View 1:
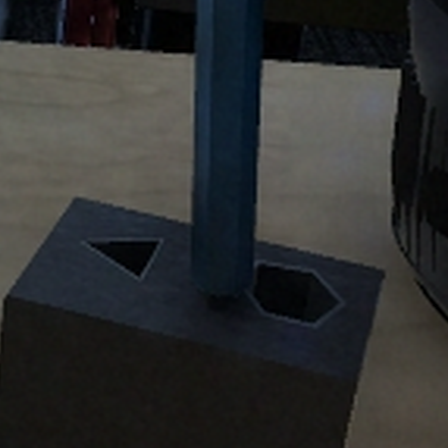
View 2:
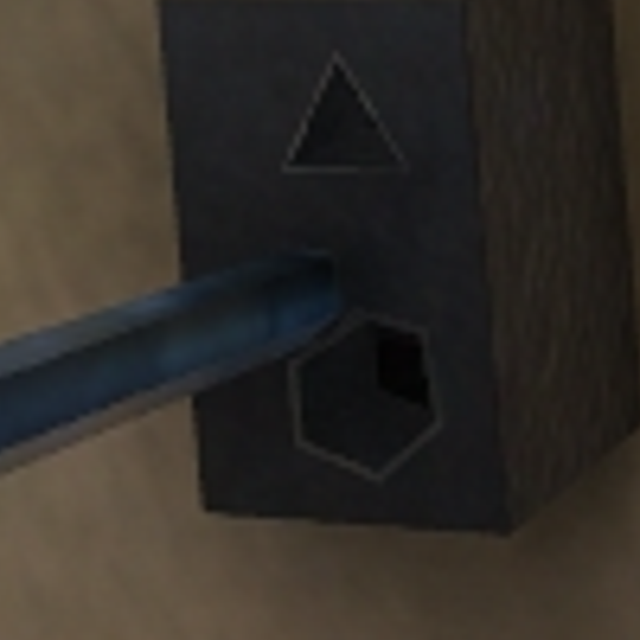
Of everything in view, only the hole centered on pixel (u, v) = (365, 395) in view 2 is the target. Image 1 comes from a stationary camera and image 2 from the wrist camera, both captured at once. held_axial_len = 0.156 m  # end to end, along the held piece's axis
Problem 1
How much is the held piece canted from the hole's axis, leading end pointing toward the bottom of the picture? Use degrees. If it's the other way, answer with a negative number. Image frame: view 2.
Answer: 9.1

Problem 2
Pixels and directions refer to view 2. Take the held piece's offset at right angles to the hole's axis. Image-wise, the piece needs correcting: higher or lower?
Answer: Lower

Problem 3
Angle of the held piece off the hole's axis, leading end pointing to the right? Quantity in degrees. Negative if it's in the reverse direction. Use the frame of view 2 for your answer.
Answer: -7.1
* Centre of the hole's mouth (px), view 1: [290, 292]
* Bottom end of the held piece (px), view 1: [221, 286]
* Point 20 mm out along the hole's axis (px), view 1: [320, 135]
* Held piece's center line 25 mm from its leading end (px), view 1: [228, 67]
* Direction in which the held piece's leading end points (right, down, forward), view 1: [-0.04, 0.97, 0.25]
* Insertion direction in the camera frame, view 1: [-0.15, 0.90, 0.41]
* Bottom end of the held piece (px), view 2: [302, 295]
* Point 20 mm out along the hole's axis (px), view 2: [245, 477]
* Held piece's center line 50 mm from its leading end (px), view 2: [56, 388]
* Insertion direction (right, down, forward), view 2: [0.48, -0.12, 0.87]
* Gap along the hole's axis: 1 mm
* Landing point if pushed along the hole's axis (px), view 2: [308, 291]
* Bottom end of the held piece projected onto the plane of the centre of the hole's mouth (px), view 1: [220, 293]

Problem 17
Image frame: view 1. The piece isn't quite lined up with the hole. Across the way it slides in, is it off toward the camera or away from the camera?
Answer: toward
